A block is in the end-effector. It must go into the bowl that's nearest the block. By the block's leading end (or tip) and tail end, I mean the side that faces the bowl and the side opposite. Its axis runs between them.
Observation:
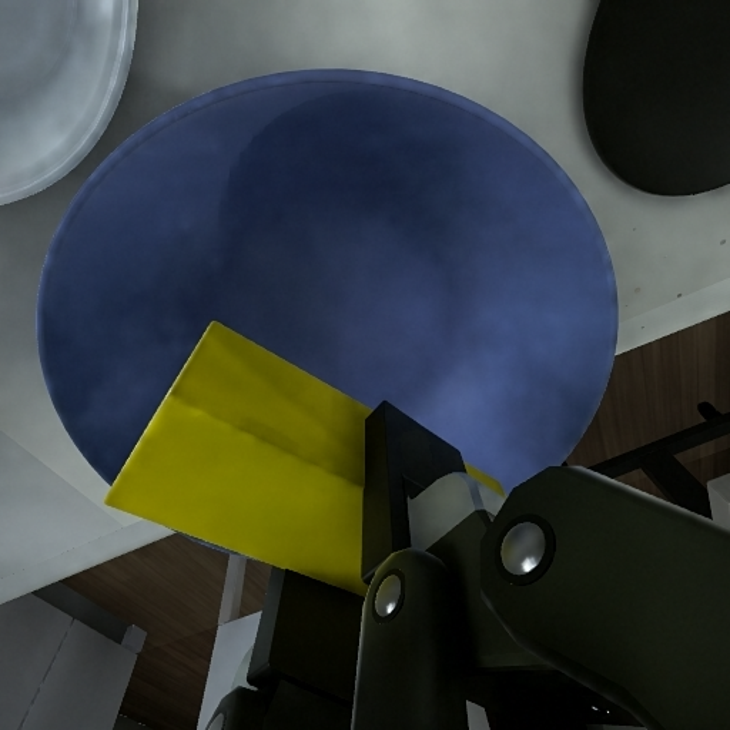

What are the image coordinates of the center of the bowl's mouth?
[343, 403]

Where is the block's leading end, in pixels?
[345, 448]

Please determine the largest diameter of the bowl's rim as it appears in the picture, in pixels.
568 px

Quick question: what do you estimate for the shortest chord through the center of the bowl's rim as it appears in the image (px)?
478 px

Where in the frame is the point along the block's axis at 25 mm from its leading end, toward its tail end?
[351, 537]

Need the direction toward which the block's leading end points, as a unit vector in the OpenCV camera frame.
[-0.08, -0.50, 0.86]

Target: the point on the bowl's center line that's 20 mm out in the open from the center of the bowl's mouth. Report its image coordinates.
[346, 448]

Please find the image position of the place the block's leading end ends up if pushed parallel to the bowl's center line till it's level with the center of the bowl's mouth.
[341, 381]

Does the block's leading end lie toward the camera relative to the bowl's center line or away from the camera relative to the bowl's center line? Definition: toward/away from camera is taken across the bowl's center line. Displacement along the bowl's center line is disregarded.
Toward

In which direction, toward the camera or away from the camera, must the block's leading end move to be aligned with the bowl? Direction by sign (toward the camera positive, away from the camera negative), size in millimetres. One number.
-8.6

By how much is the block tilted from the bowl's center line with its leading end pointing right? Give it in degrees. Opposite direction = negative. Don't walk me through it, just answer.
0
